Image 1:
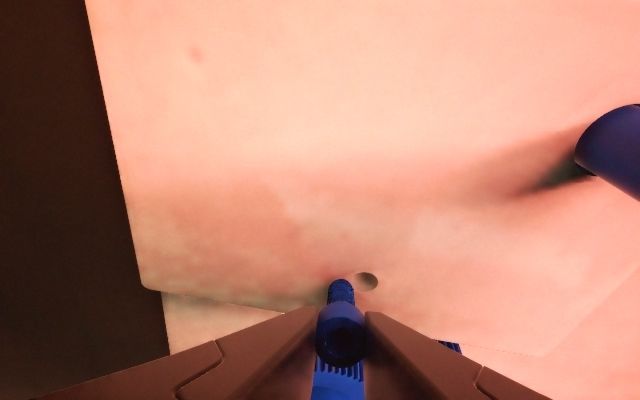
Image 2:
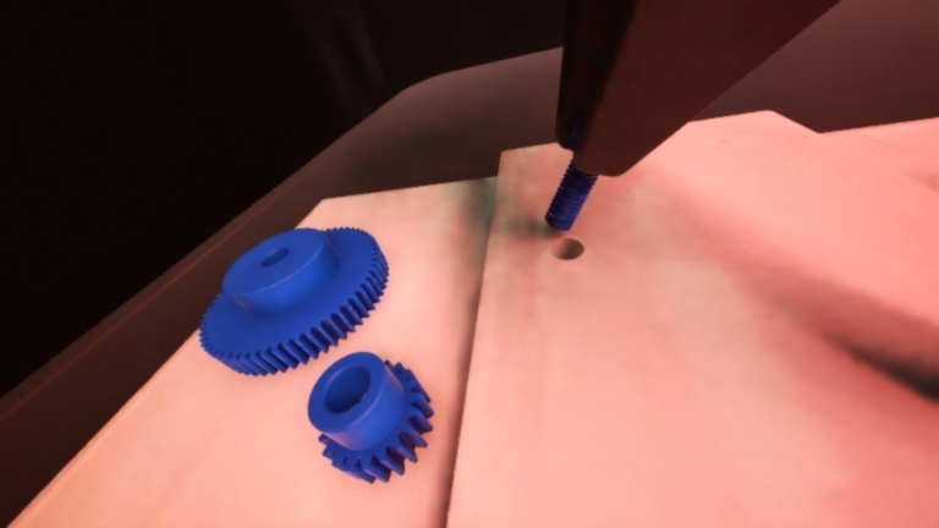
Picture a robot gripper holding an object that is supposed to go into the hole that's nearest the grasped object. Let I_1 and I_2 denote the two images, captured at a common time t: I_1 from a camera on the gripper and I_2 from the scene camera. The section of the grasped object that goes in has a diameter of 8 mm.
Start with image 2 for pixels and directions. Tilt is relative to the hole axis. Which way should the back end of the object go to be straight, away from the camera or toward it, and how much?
Toward the camera, 7.8 degrees.
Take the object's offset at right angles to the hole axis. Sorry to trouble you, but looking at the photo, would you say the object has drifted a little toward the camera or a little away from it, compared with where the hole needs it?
away
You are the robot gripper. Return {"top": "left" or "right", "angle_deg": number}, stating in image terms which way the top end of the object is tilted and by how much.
{"top": "right", "angle_deg": 23.7}
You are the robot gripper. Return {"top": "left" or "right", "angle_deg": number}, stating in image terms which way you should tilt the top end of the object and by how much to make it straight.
{"top": "left", "angle_deg": 23.7}
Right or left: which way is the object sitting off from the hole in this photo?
left
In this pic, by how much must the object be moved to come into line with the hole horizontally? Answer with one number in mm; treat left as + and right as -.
-2.4 mm
